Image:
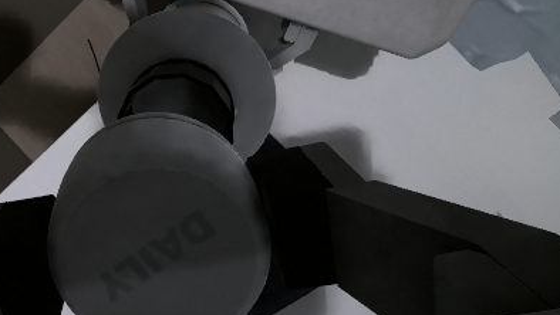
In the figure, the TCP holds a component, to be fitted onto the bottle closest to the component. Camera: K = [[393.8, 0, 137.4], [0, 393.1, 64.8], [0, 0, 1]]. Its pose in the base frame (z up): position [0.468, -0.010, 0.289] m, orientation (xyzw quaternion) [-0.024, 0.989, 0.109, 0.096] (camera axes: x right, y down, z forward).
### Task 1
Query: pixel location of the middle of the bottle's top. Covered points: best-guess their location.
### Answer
x=174, y=129
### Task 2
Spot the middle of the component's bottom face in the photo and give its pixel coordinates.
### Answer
x=157, y=202
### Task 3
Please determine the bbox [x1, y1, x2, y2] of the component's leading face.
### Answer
[63, 111, 252, 286]
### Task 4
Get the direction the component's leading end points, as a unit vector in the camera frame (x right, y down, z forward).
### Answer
[0.04, -0.17, 0.98]
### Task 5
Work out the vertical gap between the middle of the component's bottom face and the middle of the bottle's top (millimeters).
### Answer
33.8 mm
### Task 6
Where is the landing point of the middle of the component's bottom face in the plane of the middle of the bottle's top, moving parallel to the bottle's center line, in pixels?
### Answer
x=174, y=139
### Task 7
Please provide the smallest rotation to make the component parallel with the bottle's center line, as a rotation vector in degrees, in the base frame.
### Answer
[-3, 9, 0]
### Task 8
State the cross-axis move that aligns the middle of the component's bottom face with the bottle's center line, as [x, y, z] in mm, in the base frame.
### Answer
[0.2, -3.3, 0.0]
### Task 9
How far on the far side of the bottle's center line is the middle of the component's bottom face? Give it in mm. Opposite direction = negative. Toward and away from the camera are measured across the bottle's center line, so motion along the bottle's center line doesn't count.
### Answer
3.1
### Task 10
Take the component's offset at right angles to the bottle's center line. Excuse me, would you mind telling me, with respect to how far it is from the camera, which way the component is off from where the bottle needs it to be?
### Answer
Too far from the camera
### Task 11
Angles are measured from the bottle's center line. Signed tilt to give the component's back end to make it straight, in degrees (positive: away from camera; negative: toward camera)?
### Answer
+4.5°
